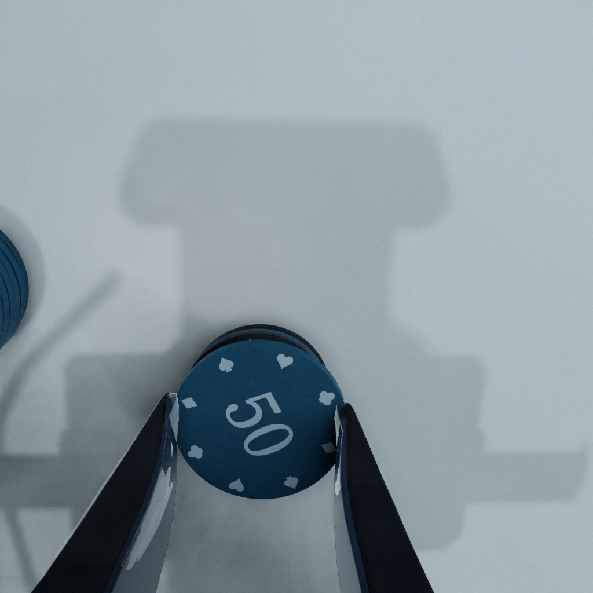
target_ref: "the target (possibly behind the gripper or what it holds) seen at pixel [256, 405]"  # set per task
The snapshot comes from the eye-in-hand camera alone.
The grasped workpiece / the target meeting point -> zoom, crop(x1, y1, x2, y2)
crop(80, 200, 410, 530)
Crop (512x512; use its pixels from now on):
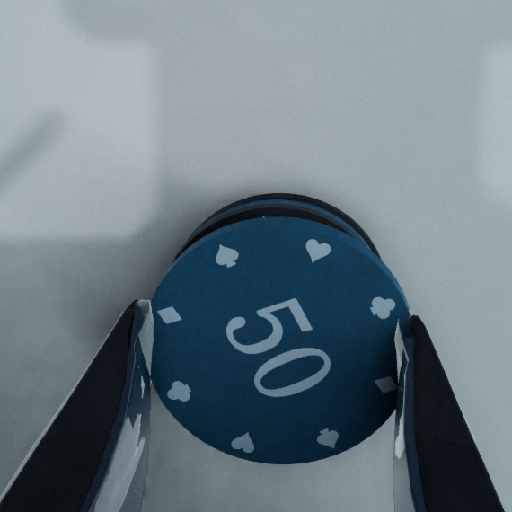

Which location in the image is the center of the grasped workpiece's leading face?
(280, 339)

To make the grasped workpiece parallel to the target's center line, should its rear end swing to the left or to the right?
Right

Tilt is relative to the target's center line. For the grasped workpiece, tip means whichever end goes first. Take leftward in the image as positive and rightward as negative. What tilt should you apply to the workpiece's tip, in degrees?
4.7°

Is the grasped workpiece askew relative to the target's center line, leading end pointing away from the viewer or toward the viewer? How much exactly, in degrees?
Toward, 5.1°

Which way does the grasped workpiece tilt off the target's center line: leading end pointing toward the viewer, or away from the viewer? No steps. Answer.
Toward

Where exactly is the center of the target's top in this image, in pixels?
(273, 319)

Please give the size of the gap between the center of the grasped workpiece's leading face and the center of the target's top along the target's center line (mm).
20 mm

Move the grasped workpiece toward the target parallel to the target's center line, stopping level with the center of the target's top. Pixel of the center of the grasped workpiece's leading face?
(279, 289)

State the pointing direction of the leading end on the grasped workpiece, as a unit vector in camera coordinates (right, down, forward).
[0.02, -0.31, 0.95]

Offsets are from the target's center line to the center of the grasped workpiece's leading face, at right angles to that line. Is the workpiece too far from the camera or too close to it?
Too close to the camera, by 5 mm.

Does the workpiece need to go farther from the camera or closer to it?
Farther from the camera, by 5 mm.
